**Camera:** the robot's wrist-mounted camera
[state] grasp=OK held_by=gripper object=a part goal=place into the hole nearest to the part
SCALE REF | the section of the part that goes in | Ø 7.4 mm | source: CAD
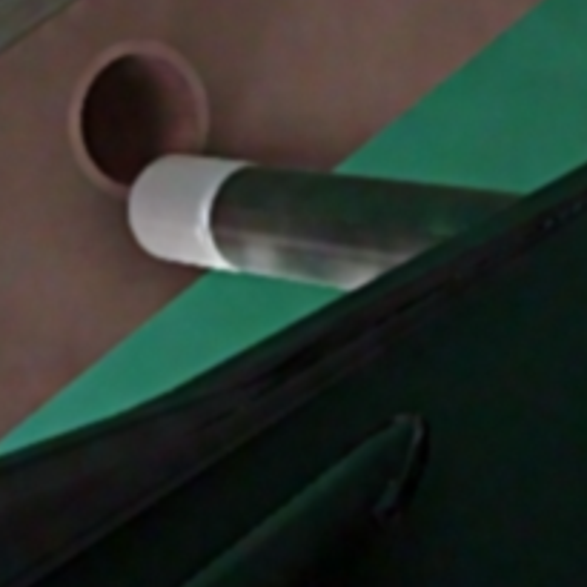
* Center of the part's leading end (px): [167, 205]
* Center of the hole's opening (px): [139, 119]
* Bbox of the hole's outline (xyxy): [80, 52, 197, 186]
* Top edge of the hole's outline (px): [147, 52]
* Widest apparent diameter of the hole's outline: 135 px
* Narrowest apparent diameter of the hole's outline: 116 px
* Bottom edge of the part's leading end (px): [160, 258]
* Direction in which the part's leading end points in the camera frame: [-0.58, 0.02, 0.82]
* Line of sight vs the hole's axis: 30°
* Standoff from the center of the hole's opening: 2.6 mm
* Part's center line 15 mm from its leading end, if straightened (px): [283, 223]
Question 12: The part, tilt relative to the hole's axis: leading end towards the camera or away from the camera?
Towards
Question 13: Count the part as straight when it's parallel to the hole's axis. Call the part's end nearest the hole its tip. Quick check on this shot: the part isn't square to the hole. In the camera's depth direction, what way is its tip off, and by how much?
Toward the camera, 3°
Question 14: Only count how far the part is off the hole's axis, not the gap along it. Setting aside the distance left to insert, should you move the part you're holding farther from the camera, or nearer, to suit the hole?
Nearer
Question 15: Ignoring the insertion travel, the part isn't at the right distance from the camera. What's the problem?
It's too far from the camera.
